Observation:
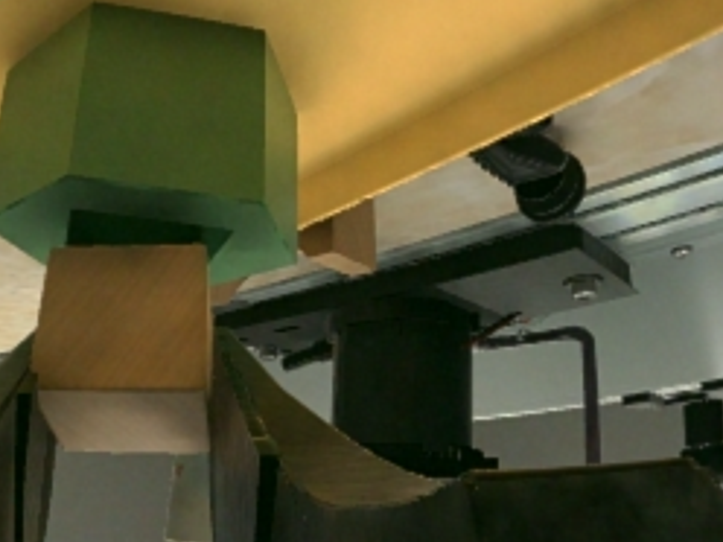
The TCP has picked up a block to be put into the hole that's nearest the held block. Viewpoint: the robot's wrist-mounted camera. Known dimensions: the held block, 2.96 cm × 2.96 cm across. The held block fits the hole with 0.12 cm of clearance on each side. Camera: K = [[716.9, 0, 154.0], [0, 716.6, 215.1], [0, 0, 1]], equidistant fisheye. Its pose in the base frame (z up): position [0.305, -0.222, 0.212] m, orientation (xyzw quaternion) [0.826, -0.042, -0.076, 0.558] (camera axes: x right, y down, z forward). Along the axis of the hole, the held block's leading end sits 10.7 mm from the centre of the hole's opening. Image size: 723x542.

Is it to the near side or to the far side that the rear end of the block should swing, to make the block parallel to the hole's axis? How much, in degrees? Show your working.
If it were straight, the block would be seen about 74° from end-on
It's seen about 56° from end-on
Its rear end leans 74 - 56 = 18° to the near side, so its leading end points to the far side
Final answer: Far side, 18 degrees

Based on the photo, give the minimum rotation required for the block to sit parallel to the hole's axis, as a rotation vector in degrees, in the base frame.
[17, -4, 0]

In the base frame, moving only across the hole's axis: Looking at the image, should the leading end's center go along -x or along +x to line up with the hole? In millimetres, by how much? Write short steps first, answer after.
Move right ≈ 0.5 mm, along [0.98, -0.20, 0.00]
Move to the far side ≈ 4.5 mm, along [-0.20, -0.98, 0.00]
x: 0.5 × 0.98 + 4.5 × -0.2 = -0.4 mm
Final answer: -x, 0.4 mm

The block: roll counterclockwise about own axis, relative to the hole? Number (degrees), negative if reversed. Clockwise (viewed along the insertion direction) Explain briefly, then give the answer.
Across its leading end, its midline runs from (63, 289) to (209, 287)
Matched to the hole, that would run from (62, 277) to (207, 298)
So it's rolled about 16° counterclockwise
Final answer: 16

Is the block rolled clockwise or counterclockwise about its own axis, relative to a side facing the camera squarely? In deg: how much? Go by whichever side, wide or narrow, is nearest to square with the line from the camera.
Counterclockwise, 9 degrees

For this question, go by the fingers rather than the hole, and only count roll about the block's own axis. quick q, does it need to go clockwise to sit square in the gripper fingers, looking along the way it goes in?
yes

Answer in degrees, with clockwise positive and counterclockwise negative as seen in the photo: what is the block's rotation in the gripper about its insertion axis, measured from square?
-8°

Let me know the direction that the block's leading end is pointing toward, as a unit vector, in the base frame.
[-0.08, -0.30, -0.95]

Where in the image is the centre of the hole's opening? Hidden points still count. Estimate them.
(141, 245)

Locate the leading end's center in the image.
(135, 288)

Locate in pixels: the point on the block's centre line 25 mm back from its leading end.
(127, 402)

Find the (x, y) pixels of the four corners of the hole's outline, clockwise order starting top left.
(70, 208), (235, 230), (199, 275), (63, 258)

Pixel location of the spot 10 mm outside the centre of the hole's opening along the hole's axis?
(137, 291)

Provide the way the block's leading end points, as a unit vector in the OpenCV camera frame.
[0.05, -0.77, 0.64]

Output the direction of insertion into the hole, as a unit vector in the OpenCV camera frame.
[0.08, -0.93, 0.37]

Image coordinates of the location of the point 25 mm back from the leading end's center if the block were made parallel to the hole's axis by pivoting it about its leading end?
(124, 412)

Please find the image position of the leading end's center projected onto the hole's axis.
(137, 294)

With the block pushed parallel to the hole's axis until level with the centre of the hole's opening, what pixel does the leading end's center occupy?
(140, 238)
